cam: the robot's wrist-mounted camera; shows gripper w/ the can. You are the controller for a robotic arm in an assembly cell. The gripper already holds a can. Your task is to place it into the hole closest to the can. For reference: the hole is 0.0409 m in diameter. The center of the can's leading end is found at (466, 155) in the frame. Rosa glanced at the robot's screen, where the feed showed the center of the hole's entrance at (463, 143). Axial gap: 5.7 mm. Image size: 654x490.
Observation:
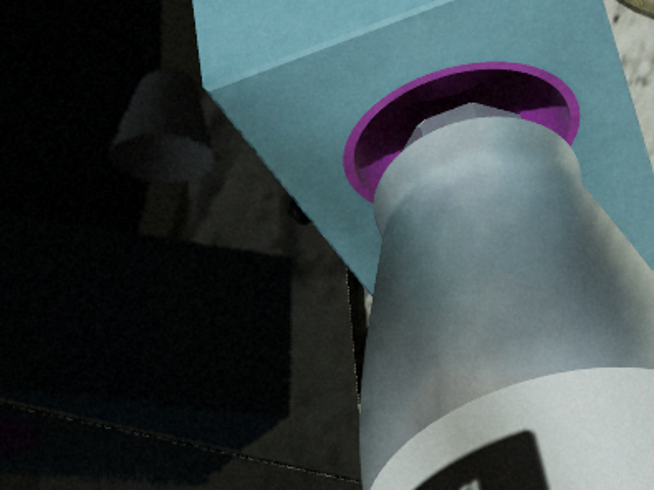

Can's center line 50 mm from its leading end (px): (528, 386)
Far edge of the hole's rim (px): (480, 201)
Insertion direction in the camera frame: [-0.26, -0.75, 0.61]
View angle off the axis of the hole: 54 degrees
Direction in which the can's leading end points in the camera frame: [-0.22, -0.64, 0.74]
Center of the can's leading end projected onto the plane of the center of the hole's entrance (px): (459, 130)
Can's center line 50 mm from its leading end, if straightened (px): (540, 412)
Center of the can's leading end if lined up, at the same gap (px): (471, 168)

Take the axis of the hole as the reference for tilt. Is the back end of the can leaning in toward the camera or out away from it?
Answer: toward

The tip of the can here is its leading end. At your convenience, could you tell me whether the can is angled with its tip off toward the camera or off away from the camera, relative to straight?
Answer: Away

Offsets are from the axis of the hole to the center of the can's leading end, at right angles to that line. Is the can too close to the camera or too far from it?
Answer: Too close

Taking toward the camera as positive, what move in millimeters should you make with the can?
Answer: -4.2 mm
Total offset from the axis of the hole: 4.2 mm
